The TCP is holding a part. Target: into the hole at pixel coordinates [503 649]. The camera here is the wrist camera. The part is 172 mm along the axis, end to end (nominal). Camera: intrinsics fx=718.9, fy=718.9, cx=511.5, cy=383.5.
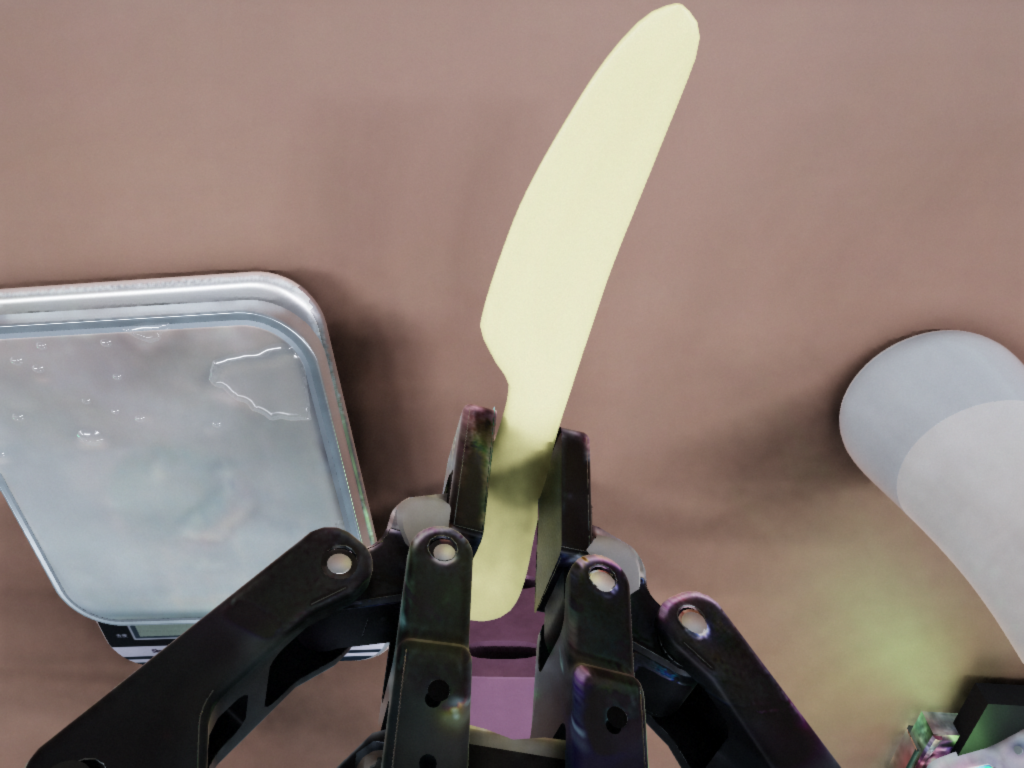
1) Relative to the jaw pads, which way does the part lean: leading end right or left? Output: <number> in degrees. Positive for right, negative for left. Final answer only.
1
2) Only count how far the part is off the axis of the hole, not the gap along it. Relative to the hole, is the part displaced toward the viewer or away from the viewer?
Toward the viewer
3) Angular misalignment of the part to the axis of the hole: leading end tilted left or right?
left
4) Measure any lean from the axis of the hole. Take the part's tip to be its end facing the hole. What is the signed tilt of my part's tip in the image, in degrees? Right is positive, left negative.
-12°
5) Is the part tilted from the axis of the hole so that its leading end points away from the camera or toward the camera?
away
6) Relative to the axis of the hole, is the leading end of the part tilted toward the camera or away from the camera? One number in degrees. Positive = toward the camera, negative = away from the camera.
-11
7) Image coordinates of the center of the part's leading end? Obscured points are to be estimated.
(472, 617)
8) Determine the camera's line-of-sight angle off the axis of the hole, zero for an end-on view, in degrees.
40°
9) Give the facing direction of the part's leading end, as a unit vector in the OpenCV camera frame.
[-0.21, 0.75, 0.63]
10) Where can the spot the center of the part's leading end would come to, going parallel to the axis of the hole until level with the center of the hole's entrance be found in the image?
(474, 663)
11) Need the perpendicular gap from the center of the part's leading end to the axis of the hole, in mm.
11 mm
